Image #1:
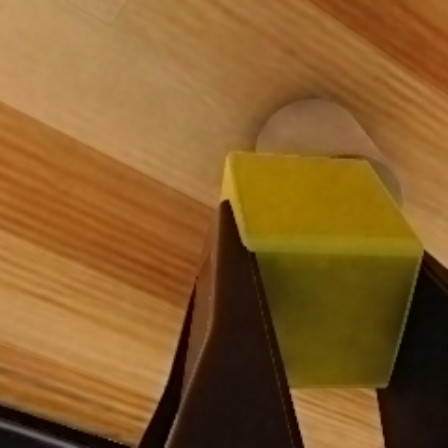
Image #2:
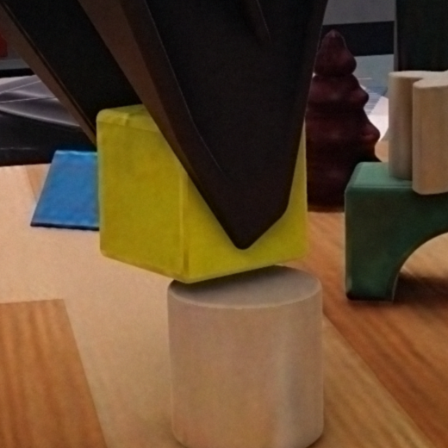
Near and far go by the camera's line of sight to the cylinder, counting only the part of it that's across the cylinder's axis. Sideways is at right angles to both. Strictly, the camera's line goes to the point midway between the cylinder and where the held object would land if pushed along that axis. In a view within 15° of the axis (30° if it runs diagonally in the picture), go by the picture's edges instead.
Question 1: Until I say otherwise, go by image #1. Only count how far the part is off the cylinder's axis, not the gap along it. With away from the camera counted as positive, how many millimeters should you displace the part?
6 mm
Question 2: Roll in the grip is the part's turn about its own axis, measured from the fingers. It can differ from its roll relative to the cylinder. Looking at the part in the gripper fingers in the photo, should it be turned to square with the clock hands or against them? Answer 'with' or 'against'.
with
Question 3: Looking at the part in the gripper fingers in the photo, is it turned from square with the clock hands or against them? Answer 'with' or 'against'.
against
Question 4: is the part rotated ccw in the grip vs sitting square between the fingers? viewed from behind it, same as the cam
yes
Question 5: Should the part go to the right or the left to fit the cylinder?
It should go to the right.
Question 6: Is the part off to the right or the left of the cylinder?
It's off to the left.
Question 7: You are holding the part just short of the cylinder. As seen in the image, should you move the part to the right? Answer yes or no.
Yes
